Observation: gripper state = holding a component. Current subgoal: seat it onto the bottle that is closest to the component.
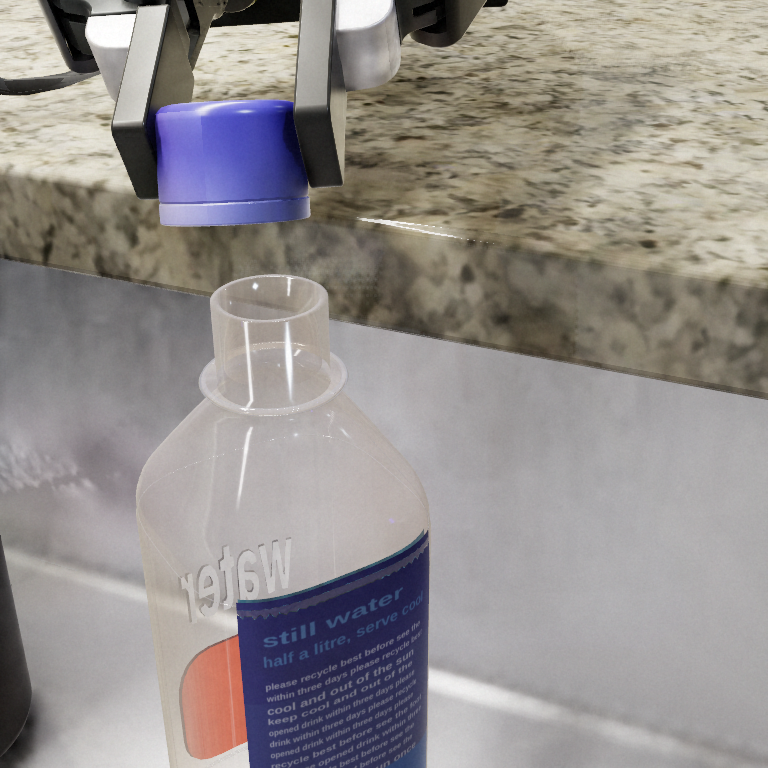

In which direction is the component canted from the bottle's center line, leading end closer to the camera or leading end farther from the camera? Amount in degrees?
Closer, 17.4 deg
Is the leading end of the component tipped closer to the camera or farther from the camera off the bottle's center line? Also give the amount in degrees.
Closer, 17.4 deg
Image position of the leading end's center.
(236, 220)
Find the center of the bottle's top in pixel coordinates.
(269, 297)
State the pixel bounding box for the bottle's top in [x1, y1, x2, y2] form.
[210, 274, 328, 323]
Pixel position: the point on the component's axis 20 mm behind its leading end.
(229, 120)
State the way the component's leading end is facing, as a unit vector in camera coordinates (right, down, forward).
[0.04, 0.98, 0.20]
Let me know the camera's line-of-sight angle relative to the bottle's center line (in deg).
65.5 deg
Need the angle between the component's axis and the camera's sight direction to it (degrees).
86.7 deg
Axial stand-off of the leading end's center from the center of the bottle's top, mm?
18.1 mm
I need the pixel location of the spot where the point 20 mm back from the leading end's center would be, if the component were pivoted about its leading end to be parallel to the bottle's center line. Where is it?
(229, 124)
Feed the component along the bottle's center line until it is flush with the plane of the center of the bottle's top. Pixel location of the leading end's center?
(241, 300)
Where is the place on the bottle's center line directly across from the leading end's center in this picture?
(264, 217)
